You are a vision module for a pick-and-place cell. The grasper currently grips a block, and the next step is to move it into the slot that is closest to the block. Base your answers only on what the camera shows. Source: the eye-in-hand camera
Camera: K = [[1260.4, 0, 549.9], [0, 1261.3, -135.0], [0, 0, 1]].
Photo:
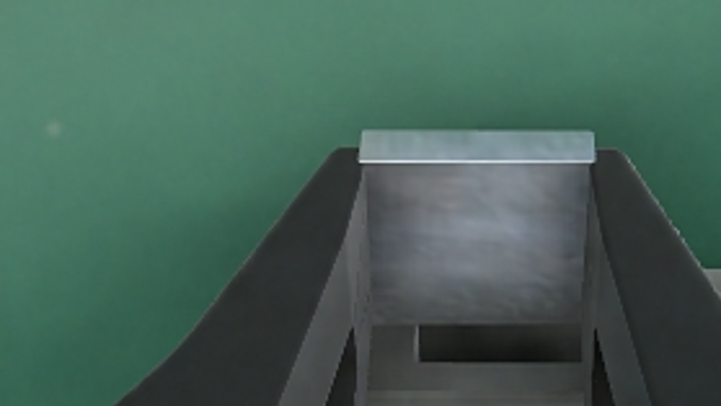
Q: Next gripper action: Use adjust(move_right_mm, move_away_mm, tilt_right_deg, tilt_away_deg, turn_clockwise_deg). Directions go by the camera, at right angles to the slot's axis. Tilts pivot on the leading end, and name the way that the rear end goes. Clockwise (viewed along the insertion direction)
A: adjust(5.1, -2.4, 0, 2, 1)
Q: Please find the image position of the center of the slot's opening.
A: (533,337)
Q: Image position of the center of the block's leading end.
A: (477,307)
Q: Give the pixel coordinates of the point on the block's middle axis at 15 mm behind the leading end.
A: (477,187)
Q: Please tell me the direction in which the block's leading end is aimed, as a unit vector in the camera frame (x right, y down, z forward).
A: [-0.03, 0.86, 0.50]
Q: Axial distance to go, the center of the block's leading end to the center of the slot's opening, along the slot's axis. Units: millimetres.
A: 1.2 mm
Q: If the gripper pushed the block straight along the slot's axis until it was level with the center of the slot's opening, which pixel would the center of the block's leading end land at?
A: (478,316)
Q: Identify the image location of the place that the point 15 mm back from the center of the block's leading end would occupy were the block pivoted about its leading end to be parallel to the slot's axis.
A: (476,183)
